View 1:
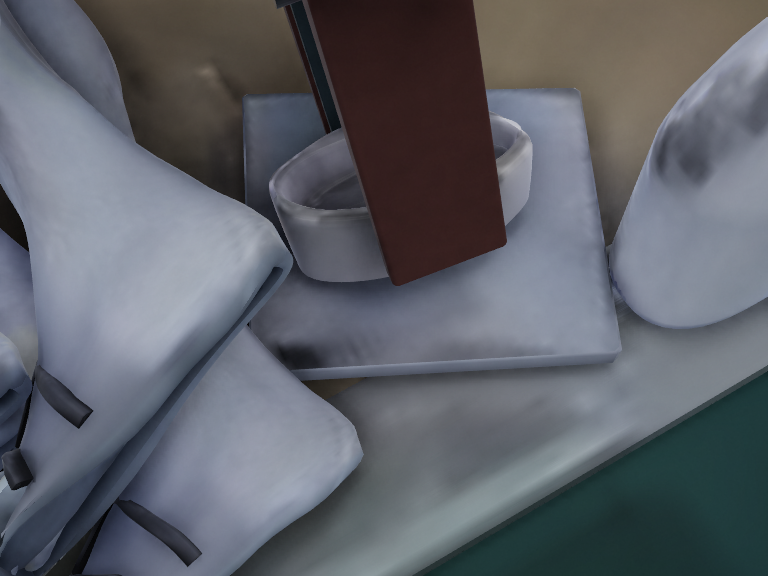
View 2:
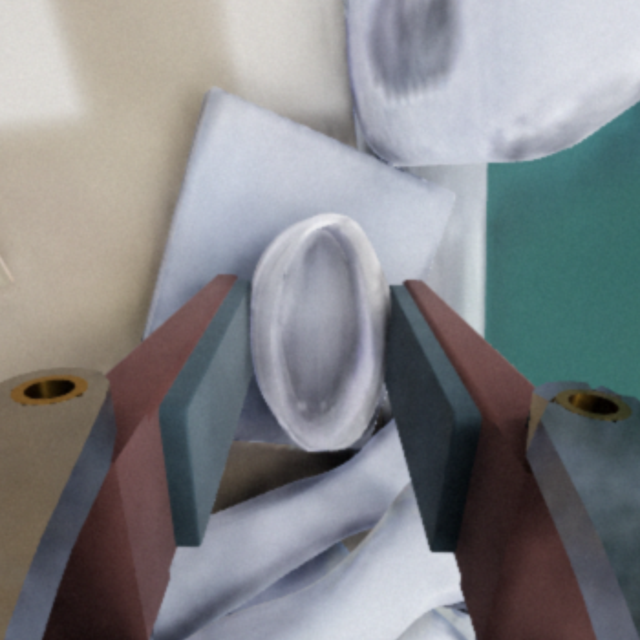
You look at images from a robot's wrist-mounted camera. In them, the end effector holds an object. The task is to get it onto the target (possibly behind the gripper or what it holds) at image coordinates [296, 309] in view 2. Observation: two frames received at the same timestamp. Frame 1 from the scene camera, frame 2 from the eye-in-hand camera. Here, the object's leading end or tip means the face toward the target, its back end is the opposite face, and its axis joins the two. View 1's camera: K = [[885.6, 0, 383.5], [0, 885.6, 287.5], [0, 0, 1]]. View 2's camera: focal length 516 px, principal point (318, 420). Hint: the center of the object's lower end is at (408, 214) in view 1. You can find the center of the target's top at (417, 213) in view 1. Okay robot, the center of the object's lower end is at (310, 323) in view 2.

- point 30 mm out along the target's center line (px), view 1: (415, 124)
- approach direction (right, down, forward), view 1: [0.04, 0.42, 0.90]
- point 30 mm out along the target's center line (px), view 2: (351, 344)
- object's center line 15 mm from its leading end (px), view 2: (322, 343)
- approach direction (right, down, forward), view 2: [-0.37, -0.39, 0.84]
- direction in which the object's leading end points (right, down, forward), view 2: [-0.18, -0.43, 0.88]
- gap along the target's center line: 4 mm
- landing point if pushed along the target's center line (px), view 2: (304, 319)
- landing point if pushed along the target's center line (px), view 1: (409, 225)
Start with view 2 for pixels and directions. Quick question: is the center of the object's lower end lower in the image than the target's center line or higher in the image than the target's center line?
lower
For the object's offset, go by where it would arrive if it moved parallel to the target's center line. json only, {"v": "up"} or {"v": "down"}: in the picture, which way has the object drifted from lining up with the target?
{"v": "down"}
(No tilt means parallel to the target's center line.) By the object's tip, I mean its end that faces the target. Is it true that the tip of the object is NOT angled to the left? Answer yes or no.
yes
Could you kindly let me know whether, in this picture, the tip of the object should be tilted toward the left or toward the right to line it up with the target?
The tip should be tilted toward the left.
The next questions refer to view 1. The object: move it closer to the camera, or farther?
Farther
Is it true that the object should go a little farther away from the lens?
Yes
